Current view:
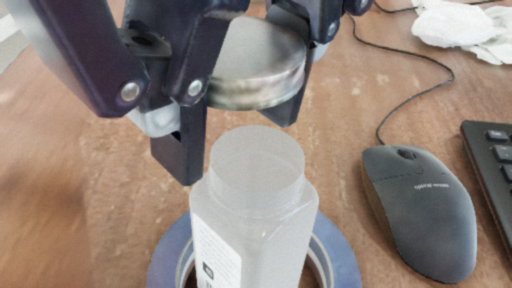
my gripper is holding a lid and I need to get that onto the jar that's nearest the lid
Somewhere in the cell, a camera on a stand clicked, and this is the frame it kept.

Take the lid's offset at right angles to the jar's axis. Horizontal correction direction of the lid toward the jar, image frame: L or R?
R
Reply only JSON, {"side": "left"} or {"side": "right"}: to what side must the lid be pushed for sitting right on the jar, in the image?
{"side": "right"}
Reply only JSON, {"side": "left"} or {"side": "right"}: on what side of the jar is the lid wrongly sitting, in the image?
{"side": "left"}
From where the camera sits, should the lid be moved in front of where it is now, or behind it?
in front
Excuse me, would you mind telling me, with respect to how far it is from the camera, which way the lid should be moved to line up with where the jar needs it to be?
Nearer the camera
